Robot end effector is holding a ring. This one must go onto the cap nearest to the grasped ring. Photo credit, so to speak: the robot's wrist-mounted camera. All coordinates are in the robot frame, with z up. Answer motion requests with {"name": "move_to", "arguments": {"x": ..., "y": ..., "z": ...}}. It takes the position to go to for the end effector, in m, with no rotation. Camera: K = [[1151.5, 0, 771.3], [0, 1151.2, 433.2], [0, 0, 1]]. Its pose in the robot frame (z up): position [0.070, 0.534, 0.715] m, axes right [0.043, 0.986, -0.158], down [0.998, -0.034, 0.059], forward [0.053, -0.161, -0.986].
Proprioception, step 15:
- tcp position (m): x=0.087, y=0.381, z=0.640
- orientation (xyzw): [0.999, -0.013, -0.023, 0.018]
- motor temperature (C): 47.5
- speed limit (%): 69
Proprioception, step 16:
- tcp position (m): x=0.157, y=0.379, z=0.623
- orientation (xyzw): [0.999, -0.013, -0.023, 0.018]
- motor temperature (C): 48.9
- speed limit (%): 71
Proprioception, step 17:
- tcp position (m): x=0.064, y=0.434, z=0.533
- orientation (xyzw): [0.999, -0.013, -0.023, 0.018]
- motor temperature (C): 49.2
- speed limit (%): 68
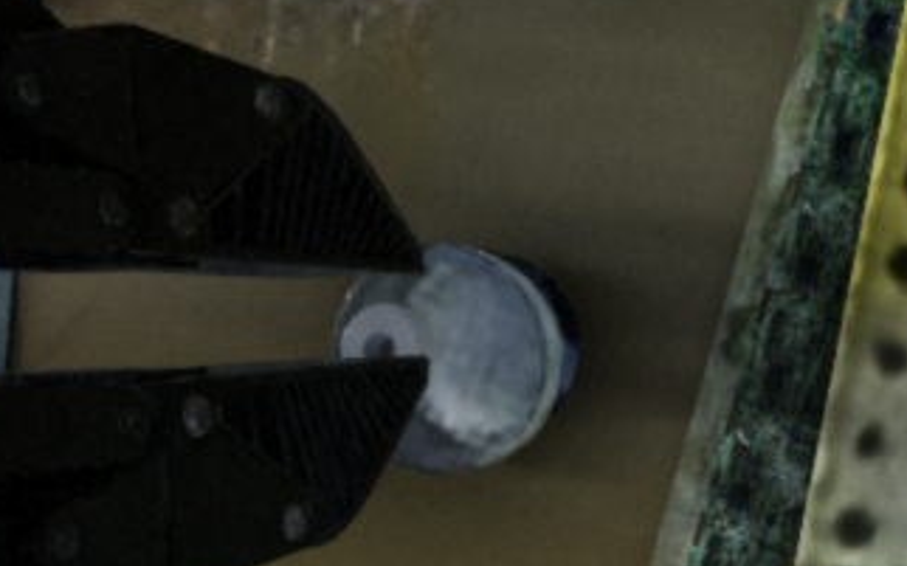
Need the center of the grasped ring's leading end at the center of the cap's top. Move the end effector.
{"name": "move_to", "arguments": {"x": 0.065, "y": 0.426, "z": 0.502}}

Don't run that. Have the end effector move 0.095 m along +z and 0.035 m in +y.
{"name": "move_to", "arguments": {"x": 0.064, "y": 0.469, "z": 0.628}}
